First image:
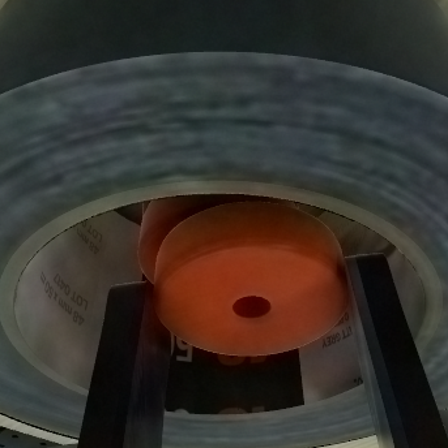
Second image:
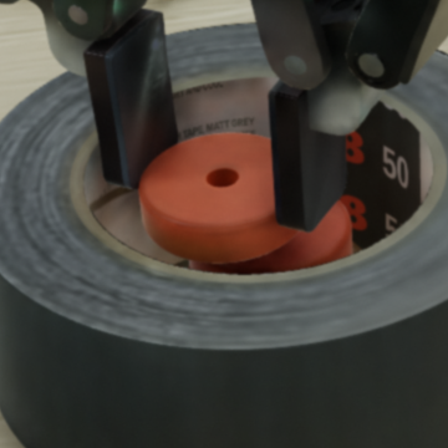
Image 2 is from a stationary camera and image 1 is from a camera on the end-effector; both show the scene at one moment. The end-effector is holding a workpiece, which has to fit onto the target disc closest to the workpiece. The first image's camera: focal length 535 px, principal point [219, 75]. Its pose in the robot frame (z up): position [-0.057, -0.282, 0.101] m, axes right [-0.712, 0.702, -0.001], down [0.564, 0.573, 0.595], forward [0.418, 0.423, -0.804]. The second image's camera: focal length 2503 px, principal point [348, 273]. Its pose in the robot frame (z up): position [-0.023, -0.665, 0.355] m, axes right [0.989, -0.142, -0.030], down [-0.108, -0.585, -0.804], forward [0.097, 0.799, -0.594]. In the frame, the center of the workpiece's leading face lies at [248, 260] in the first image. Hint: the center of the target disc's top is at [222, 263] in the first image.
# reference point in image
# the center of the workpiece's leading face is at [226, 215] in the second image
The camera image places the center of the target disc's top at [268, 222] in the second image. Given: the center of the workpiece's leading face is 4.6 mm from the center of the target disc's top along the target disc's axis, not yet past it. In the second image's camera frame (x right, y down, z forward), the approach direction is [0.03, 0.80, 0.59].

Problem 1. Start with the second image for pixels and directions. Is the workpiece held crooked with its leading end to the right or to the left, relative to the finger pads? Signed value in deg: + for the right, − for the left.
0

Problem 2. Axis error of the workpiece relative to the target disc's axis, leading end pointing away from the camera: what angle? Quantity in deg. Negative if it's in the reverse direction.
1

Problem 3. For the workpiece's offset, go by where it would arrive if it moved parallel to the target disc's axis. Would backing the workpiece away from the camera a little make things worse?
No

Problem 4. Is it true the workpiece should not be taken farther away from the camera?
No

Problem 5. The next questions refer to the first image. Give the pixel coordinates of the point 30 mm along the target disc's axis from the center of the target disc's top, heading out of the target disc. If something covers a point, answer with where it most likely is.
[222, 415]

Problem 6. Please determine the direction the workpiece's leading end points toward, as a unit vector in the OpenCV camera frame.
[-0.01, -0.57, 0.82]

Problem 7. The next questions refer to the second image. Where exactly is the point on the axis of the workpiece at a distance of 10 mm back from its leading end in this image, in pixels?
[222, 178]

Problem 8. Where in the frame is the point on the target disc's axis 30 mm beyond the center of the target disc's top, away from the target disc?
[262, 109]

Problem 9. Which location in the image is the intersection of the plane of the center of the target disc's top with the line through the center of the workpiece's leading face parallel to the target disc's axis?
[227, 232]

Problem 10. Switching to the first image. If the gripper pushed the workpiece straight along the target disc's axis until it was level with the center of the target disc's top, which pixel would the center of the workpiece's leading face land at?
[247, 241]

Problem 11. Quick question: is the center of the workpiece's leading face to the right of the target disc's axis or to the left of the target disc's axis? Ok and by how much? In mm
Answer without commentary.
5.6 mm right

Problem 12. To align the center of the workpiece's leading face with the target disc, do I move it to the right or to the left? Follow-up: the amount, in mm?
5.6 mm left
